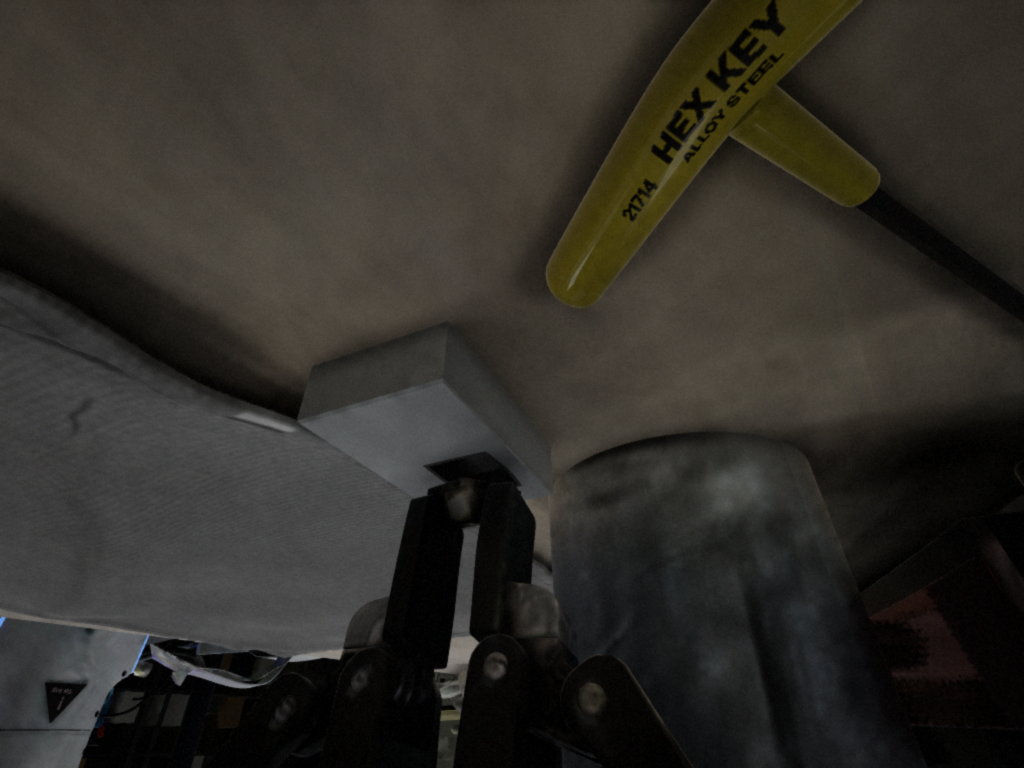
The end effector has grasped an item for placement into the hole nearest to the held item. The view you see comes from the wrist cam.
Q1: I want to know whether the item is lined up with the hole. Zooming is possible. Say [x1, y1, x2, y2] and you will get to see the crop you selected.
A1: [370, 410, 550, 590]
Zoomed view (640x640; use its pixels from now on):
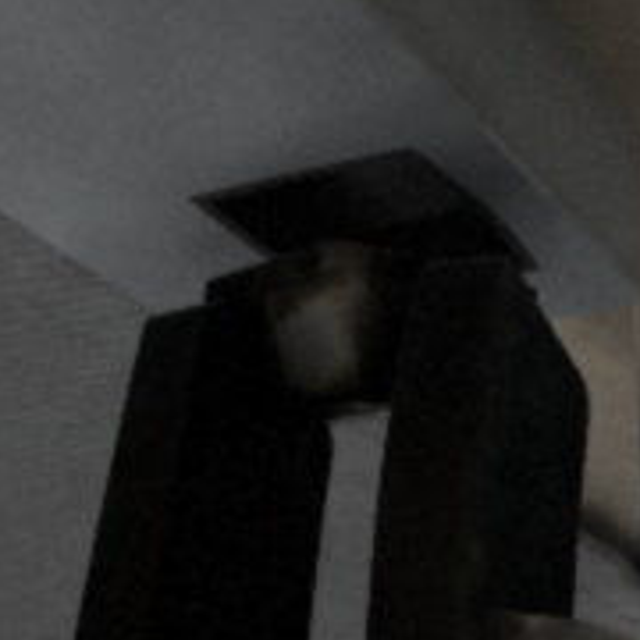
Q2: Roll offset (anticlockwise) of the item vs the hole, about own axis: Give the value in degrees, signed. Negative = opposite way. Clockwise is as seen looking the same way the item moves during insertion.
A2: 22
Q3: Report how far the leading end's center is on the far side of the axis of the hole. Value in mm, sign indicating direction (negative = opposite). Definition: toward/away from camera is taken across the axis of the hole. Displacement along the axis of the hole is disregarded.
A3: -3.5
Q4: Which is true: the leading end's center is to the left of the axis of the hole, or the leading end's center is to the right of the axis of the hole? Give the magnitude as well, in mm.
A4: 0.1 mm right
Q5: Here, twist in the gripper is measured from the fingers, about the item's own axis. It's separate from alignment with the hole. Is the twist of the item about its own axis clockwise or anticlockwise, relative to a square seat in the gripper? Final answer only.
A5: Anticlockwise
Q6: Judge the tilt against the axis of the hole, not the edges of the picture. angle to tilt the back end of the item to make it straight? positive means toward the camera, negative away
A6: +9°
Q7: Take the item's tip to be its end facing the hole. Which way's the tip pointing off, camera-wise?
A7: Toward the camera.
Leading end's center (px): (376, 283)
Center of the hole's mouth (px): (376, 234)
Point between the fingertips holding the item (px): (371, 349)
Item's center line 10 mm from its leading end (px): (371, 412)
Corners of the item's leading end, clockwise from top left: (201, 279), (341, 234), (547, 287), (404, 324)
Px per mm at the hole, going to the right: 12.1
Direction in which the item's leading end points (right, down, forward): [0.01, -0.89, 0.45]
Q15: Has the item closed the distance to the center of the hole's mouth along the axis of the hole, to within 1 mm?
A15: No
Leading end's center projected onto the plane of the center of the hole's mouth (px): (378, 215)
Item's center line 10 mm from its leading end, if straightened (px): (371, 406)
